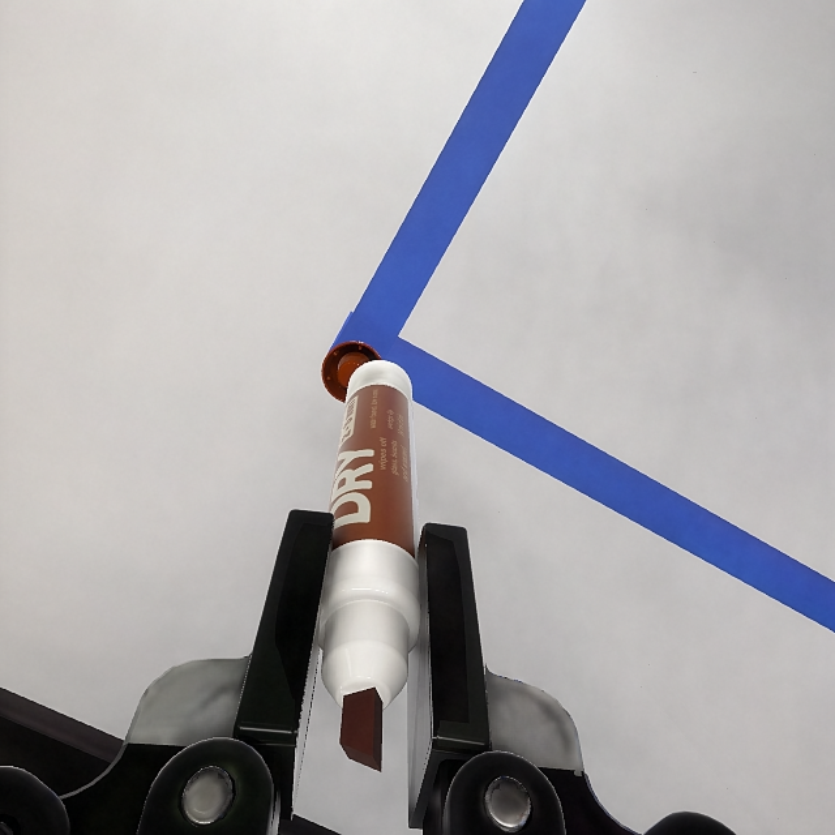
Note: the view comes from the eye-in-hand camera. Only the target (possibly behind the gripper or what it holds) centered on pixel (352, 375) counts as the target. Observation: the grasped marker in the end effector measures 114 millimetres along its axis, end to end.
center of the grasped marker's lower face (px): [380, 389]
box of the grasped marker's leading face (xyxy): [348, 359, 411, 418]
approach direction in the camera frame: [-0.04, -0.21, 0.98]
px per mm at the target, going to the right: 3.4
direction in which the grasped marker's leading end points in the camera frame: [-0.03, -0.43, 0.90]
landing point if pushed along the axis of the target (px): [380, 383]
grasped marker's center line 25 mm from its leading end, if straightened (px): [377, 407]
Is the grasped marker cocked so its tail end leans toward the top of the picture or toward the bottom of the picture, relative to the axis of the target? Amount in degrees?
13° down
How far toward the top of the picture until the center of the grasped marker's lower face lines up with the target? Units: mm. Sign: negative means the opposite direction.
2.4
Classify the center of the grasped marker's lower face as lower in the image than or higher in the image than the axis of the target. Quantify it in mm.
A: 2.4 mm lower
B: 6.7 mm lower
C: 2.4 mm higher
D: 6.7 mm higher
A
